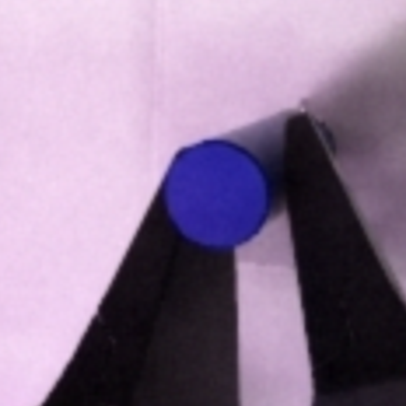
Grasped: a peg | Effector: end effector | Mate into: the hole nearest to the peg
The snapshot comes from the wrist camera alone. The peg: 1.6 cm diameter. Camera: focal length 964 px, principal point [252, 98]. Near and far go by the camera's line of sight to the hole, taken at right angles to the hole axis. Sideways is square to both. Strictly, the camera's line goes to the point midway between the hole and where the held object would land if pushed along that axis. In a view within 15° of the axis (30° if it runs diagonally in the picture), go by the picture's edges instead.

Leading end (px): [293, 151]
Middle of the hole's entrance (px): [294, 150]
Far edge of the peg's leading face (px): [257, 168]
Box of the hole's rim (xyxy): [255, 109, 335, 191]
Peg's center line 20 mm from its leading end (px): [267, 166]
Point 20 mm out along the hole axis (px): [266, 165]
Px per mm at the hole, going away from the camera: 4.7
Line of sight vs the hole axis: 17 degrees
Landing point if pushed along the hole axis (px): [304, 146]

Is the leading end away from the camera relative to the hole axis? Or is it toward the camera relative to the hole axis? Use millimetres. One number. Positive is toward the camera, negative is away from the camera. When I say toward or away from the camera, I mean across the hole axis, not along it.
+2.3

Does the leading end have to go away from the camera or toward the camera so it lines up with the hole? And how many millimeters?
Away, 2.3 mm

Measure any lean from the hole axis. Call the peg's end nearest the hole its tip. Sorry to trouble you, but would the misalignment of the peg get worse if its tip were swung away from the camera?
Yes

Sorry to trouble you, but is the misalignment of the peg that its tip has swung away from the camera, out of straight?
Yes

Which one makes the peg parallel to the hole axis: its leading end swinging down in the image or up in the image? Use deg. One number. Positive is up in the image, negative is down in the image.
-1

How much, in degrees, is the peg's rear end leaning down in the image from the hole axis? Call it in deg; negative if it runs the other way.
+1
